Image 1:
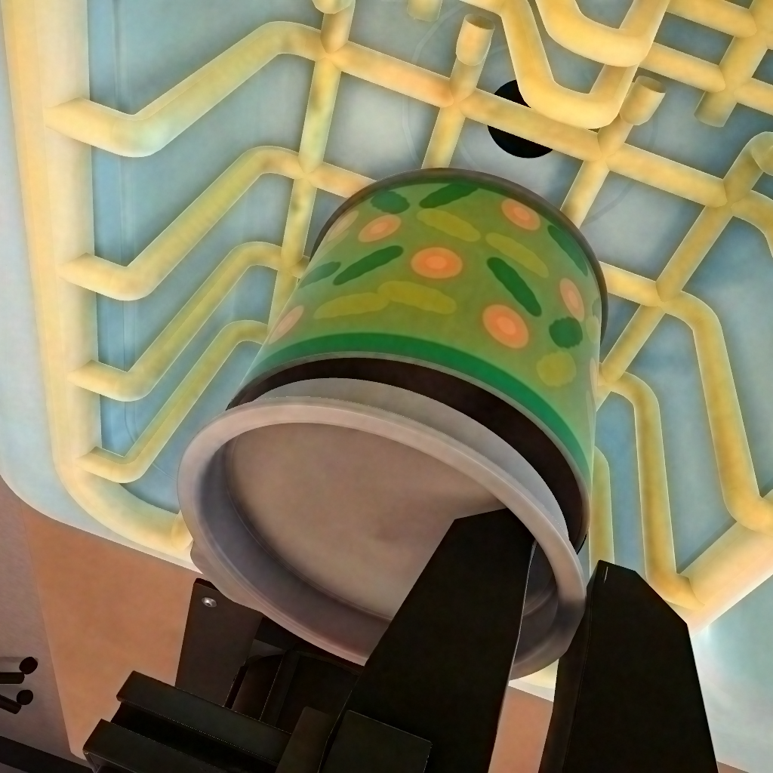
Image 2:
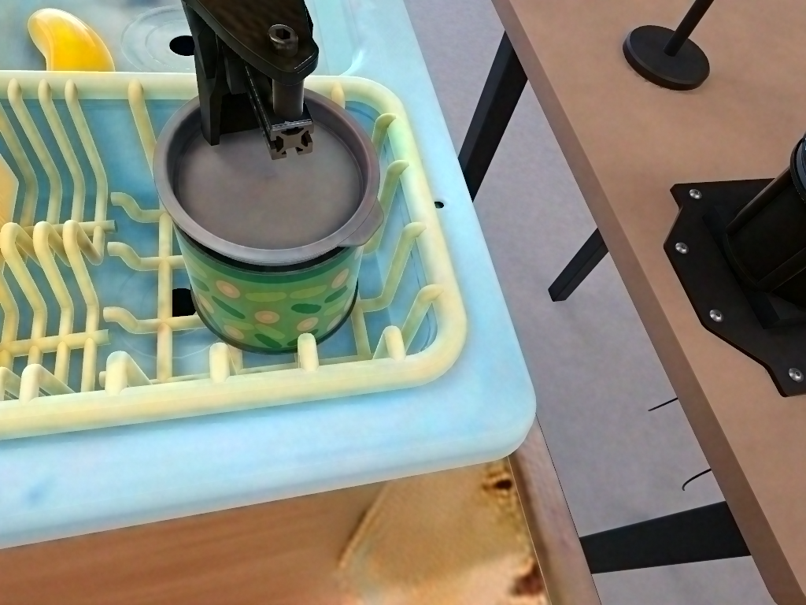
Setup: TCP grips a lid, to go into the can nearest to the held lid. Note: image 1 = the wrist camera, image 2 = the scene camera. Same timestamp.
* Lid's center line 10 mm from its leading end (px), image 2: (271, 163)
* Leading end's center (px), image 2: (272, 183)
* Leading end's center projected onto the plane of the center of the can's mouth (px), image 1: (394, 495)

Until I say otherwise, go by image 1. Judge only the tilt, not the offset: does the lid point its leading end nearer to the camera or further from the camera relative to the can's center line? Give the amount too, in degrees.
0°
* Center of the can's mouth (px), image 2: (273, 192)
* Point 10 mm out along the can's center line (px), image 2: (272, 170)
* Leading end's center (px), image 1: (388, 515)
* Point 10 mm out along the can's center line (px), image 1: (381, 544)

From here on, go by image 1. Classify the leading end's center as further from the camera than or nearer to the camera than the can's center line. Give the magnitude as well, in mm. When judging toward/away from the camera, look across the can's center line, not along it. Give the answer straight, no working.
0.3 mm nearer
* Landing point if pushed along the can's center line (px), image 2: (272, 193)

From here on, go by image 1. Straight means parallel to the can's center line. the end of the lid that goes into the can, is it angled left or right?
right
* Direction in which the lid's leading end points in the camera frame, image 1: [0.32, -0.63, 0.71]

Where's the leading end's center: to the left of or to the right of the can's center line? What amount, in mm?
0.3 mm left

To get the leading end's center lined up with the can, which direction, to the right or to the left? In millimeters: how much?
0.3 mm right
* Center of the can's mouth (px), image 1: (395, 496)
